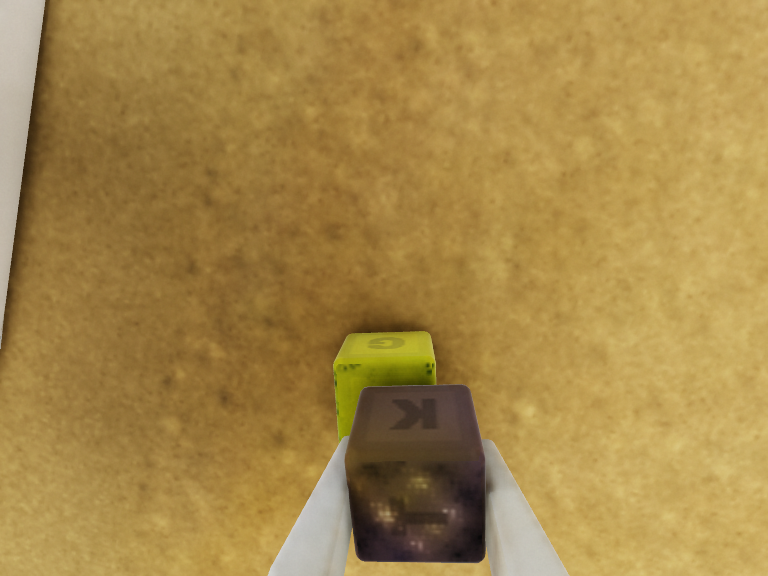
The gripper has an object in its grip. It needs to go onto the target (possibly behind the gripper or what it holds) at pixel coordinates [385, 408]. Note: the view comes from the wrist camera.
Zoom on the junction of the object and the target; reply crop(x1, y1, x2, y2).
crop(330, 326, 580, 576)
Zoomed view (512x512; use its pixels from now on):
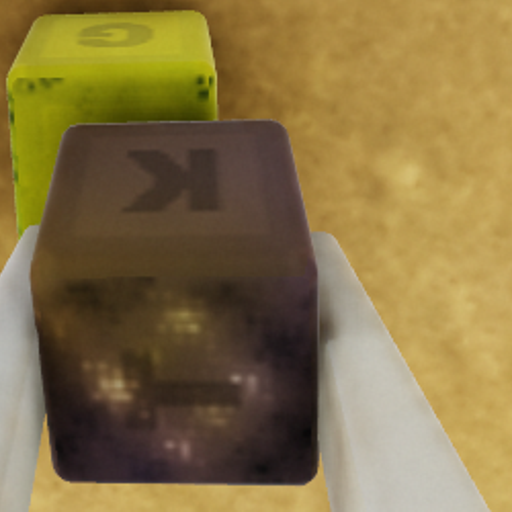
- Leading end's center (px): [178, 210]
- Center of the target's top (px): [113, 168]
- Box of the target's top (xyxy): [6, 69, 218, 262]
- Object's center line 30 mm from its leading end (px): [177, 348]
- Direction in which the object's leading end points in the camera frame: [0.08, -0.30, 0.95]
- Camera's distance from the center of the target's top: 15.6 cm
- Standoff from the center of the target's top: 4.7 mm
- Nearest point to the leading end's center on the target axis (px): [112, 181]
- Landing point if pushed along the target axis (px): [177, 197]

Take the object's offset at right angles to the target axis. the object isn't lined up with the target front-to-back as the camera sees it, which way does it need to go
forward, toward the camera

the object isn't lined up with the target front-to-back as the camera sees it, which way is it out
back, away from the camera

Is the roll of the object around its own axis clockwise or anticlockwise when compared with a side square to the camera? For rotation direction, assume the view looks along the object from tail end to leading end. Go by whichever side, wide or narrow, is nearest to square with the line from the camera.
Anticlockwise

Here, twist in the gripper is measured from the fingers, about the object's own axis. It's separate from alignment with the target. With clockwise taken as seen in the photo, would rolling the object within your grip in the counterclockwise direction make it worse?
Yes

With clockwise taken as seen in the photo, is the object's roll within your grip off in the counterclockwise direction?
Yes

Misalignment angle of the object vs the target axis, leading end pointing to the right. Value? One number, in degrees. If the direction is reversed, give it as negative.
1

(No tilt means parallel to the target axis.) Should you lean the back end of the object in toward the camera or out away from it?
toward

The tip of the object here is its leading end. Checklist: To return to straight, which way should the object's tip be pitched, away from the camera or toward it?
The tip should be pitched 8° away from the camera.
